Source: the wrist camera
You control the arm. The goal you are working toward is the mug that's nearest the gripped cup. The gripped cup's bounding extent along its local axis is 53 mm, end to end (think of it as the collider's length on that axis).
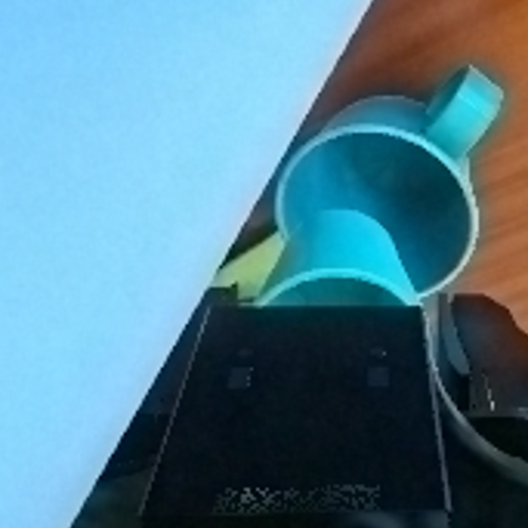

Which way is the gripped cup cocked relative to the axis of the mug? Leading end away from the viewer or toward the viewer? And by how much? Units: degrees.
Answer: Away, 13°

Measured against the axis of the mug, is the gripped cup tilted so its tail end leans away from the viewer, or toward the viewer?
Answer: Toward
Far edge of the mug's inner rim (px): [348, 293]
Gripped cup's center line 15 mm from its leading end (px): [339, 284]
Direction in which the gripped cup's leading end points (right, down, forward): [-0.07, -0.37, 0.93]
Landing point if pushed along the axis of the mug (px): [354, 221]

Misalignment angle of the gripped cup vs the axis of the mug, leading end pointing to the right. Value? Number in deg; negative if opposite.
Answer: -7

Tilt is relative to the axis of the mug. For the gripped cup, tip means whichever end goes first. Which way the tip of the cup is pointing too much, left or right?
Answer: It points too much to the left.
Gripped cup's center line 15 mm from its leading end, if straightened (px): [327, 293]

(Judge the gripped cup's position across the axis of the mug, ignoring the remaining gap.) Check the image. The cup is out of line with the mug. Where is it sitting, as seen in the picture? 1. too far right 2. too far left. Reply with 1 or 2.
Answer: 2
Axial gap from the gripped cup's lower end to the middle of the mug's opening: 20.4 mm
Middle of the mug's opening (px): [374, 220]

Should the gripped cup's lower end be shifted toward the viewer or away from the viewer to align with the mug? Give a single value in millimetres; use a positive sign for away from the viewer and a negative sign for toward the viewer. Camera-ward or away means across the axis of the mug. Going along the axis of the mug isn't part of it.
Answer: -2.5
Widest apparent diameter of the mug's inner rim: 192 px
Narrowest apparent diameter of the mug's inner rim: 162 px
